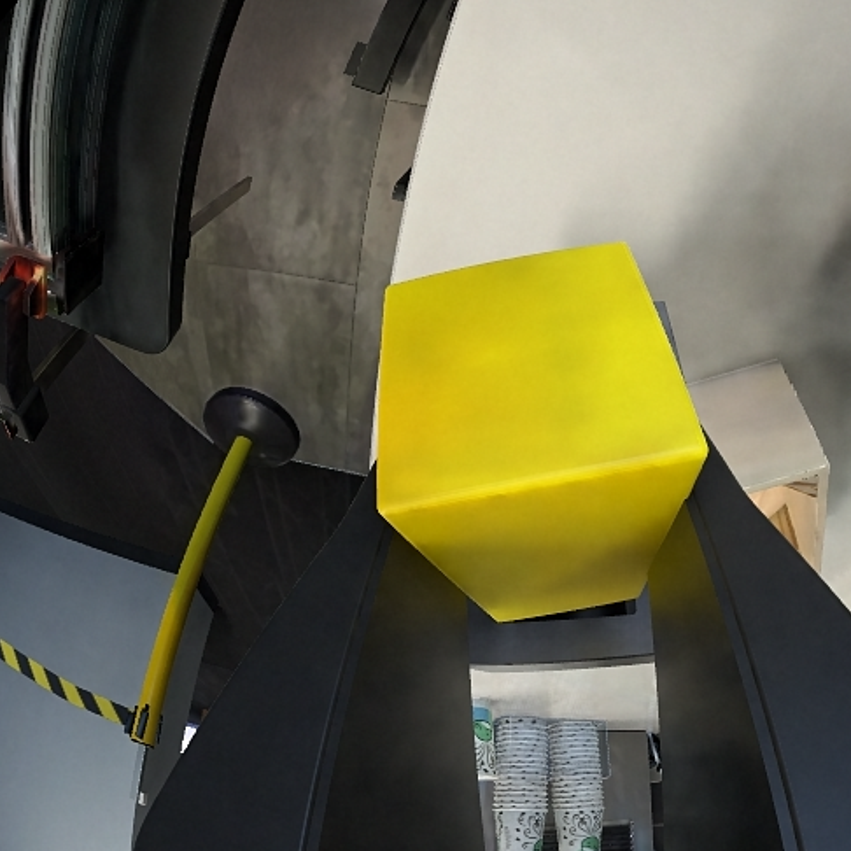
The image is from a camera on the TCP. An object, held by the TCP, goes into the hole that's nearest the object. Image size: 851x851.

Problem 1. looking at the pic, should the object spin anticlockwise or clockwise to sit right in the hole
clockwise
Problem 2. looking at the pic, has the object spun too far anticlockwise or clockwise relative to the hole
anticlockwise
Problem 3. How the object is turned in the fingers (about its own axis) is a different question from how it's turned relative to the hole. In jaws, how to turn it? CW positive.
+7°
